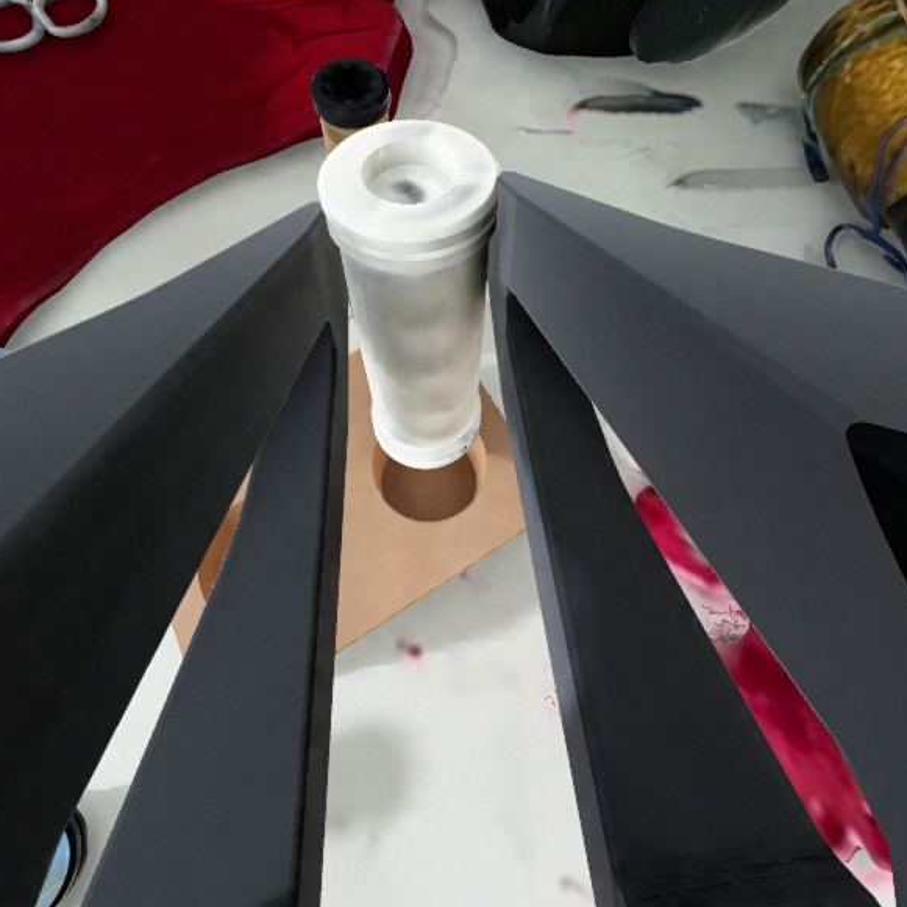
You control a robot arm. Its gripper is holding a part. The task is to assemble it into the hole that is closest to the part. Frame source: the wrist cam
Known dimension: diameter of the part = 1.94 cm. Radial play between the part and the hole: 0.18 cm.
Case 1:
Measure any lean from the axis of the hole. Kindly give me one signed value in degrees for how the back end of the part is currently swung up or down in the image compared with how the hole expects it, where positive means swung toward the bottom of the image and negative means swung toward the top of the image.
-12°
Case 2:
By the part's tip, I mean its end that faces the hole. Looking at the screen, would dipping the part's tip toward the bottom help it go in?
No
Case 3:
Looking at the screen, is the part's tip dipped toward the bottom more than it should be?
Yes
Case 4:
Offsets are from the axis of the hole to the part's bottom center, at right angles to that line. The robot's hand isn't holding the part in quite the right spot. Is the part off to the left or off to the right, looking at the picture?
It's off to the left.
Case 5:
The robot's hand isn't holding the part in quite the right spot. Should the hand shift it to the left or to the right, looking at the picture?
It should shift it to the right.
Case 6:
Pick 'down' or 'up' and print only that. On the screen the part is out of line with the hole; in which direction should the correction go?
down
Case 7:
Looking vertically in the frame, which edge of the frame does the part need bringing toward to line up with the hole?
The bottom edge
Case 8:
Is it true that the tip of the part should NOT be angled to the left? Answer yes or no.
no
